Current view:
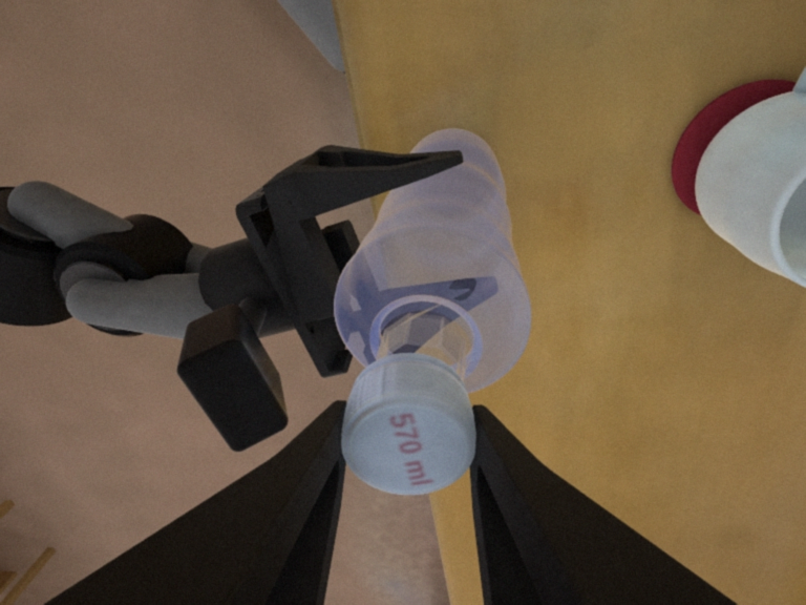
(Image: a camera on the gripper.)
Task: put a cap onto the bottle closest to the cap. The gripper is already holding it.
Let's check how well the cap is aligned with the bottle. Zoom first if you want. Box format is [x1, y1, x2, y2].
[330, 290, 530, 490]
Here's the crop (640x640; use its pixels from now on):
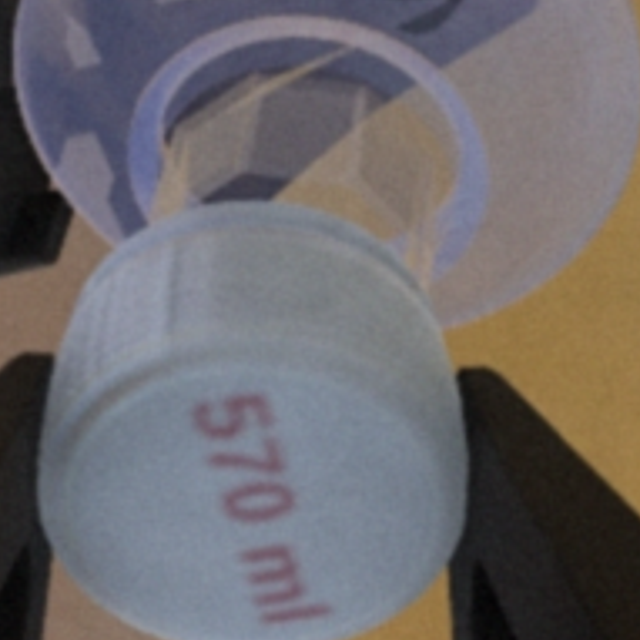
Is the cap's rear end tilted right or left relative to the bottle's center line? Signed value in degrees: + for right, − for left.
6
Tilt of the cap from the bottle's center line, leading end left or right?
left
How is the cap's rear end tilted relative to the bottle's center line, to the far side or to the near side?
near side
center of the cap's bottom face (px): (253, 351)
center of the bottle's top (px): (285, 281)
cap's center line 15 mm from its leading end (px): (252, 480)
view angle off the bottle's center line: 40°
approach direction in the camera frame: [0.13, -0.50, 0.86]
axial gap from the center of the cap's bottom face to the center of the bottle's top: 9.5 mm
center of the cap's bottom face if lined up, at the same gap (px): (274, 353)
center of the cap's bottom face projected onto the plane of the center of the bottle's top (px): (266, 280)
